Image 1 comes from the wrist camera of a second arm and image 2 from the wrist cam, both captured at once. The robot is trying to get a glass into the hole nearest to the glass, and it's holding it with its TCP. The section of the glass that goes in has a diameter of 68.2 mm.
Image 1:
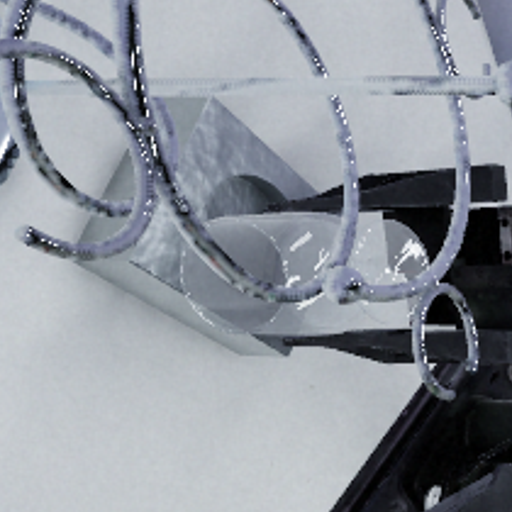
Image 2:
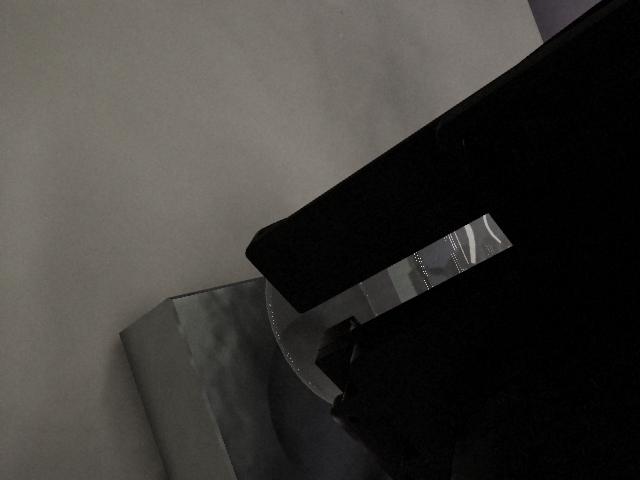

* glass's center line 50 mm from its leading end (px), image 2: (437,266)
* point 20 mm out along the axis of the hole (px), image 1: (283,237)
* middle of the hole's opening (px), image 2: (345,401)
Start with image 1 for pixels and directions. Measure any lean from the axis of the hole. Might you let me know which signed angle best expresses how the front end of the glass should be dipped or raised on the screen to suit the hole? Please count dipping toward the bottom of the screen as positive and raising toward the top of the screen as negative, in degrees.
-3°
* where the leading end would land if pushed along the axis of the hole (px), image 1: (230,275)
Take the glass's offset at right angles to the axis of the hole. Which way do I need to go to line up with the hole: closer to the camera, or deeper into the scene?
Deeper into the scene.
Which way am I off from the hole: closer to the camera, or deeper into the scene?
Closer to the camera.
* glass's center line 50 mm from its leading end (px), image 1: (304,274)
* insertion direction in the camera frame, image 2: [-0.65, 0.41, 0.64]
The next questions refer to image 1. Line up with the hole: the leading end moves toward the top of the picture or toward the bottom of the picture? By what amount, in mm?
up, 24 mm
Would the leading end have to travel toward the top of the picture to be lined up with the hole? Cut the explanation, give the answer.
yes
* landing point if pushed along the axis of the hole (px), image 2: (322,325)
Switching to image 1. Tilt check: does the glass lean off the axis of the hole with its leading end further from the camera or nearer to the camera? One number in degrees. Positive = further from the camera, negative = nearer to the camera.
7
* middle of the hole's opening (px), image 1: (254,236)
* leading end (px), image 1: (238,276)
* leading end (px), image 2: (330,321)
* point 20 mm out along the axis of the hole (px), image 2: (383,388)
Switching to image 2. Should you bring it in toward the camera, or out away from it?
In toward the camera
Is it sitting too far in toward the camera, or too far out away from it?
Too far out away from it
